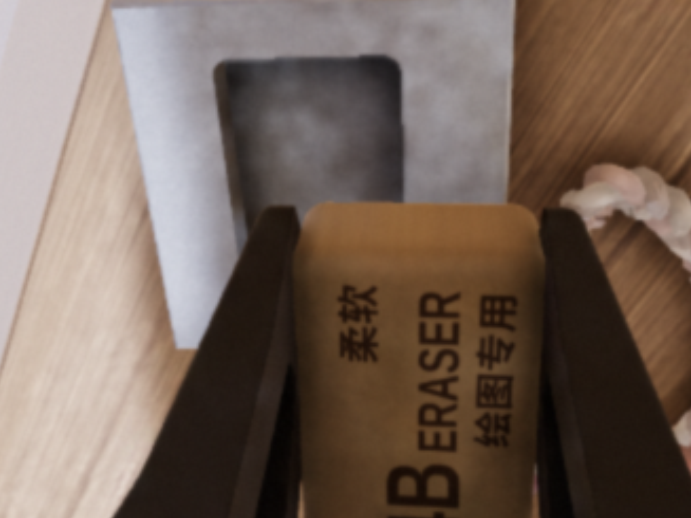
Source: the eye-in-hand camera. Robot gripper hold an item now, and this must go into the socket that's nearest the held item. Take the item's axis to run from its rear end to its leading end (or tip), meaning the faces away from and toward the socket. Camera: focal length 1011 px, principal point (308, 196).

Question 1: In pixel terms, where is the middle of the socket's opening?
(314, 182)
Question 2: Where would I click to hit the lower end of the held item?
(418, 353)
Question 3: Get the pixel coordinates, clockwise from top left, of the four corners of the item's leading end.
(305, 197), (536, 199), (520, 495), (317, 485)
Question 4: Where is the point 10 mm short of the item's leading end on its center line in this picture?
(416, 403)
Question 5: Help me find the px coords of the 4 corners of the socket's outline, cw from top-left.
(210, 59), (400, 54), (407, 290), (242, 289)
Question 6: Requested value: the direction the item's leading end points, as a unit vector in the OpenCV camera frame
[0.12, -0.38, 0.92]
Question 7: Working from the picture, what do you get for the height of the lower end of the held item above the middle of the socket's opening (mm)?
36.3 mm
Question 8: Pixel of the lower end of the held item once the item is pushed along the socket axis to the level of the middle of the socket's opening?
(420, 185)
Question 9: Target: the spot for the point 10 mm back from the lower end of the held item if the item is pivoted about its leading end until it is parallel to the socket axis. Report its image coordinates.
(417, 416)
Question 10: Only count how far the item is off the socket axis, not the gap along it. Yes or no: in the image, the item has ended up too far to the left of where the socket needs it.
No
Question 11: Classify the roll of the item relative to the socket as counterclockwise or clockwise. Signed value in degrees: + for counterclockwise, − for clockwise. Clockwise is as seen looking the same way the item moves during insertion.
-1
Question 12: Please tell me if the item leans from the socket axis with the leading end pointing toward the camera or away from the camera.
Away
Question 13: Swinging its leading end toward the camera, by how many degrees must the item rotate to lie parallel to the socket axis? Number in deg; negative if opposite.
10
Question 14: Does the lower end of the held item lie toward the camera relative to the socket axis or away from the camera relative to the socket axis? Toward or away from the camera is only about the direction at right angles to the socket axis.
Toward
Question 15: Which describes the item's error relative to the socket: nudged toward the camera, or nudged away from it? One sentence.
It's nudged toward the camera.
